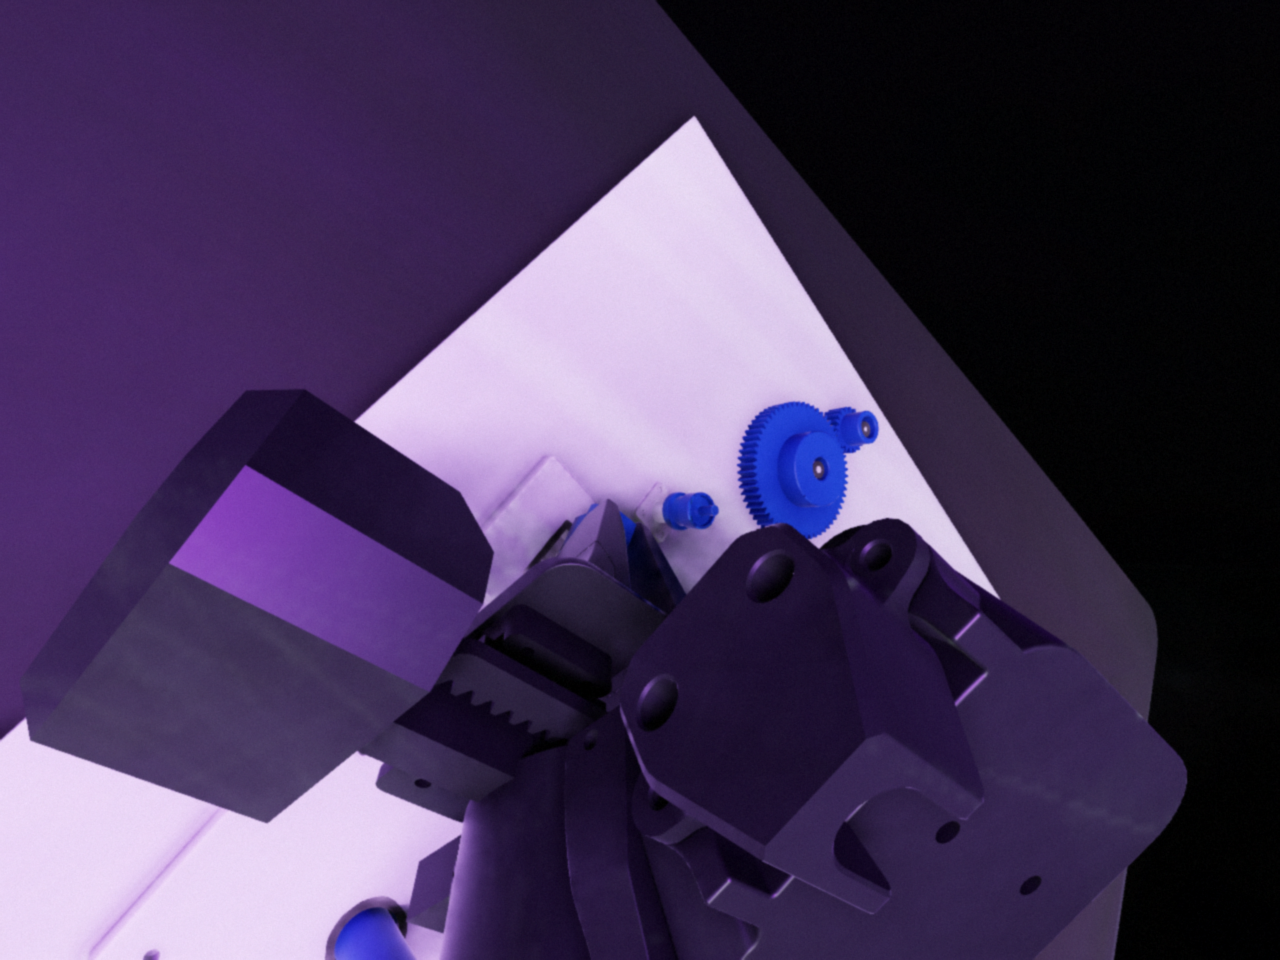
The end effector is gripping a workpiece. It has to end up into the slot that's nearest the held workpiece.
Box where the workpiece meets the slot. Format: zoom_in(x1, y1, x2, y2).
zoom_in(480, 460, 620, 600)
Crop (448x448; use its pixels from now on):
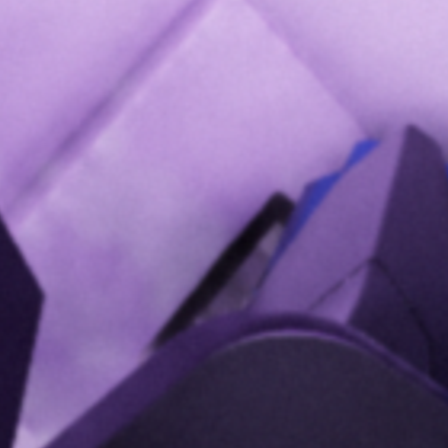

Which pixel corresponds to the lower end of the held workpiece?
(295, 273)

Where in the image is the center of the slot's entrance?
(247, 308)

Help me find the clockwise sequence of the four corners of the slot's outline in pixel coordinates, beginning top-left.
(279, 217), (323, 264), (213, 402), (166, 355)

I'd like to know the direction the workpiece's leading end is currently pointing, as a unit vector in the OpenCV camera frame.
[-0.63, 0.24, 0.74]

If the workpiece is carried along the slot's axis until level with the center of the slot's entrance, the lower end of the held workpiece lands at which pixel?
(227, 270)

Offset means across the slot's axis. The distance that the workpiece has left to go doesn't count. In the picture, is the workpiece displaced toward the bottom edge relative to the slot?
No

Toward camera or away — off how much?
2.6 mm toward the camera.

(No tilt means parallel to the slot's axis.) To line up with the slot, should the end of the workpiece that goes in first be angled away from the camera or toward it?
away

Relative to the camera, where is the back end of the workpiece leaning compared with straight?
Away from the camera

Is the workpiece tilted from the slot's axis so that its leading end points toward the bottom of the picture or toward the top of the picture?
down

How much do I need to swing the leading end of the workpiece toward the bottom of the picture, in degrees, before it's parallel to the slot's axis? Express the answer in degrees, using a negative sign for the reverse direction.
-11.0

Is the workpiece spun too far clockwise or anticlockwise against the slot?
anticlockwise

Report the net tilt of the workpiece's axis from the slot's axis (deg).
11.7
